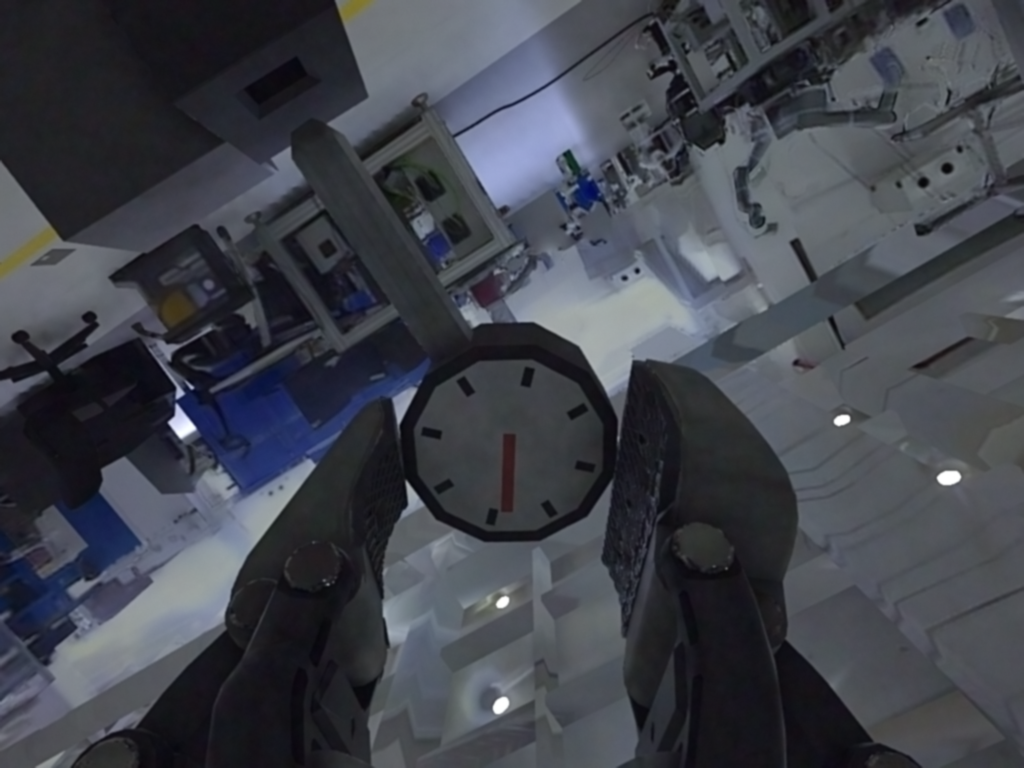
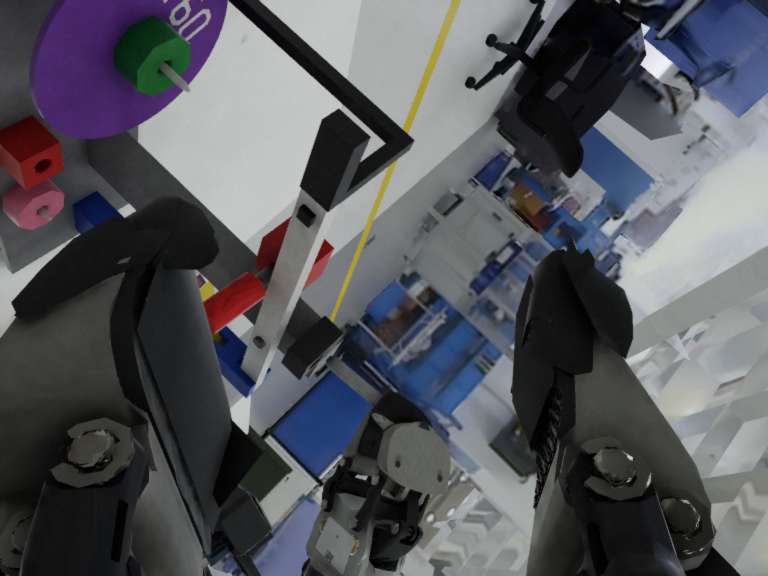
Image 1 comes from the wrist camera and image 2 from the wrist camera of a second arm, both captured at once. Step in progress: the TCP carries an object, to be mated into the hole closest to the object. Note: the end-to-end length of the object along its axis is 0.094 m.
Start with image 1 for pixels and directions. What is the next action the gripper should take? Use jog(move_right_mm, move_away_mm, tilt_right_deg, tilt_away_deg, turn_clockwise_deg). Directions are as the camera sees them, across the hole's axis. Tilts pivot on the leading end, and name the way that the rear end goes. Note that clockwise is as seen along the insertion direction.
jog(0.1, -9.1, -1, -4, 12)
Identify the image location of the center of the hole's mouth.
(280, 87)
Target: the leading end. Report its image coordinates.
(305, 126)
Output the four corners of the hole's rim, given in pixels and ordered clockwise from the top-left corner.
(237, 94), (303, 53), (318, 81), (260, 117)
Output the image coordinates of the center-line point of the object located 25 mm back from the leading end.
(384, 243)
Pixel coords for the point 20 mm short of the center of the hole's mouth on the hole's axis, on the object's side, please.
(349, 193)
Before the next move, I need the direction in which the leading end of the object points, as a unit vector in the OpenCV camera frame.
[-0.53, -0.81, -0.27]
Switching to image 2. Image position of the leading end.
(327, 358)
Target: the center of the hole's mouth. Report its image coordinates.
(316, 362)
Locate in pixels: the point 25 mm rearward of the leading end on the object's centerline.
(353, 379)
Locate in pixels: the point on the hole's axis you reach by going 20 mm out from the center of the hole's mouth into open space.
(335, 380)
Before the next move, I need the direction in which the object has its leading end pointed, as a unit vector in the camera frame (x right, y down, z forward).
[-0.77, -0.63, 0.08]
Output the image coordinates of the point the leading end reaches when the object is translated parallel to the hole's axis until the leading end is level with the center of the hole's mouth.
(323, 355)
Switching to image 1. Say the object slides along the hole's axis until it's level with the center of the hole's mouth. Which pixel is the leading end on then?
(291, 106)
